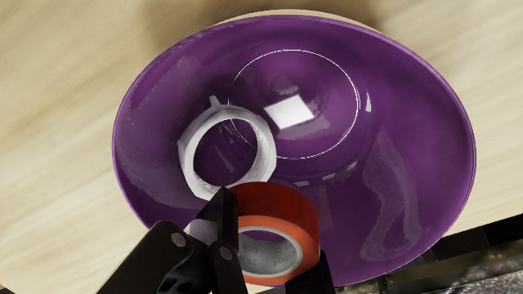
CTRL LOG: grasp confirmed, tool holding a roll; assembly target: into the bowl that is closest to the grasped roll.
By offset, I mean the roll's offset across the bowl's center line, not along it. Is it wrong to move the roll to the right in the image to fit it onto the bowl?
No
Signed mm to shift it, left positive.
-8 mm
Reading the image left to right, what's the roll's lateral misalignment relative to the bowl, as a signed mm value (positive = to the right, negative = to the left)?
-8 mm
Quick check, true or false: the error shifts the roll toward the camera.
False
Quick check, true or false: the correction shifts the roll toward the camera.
True
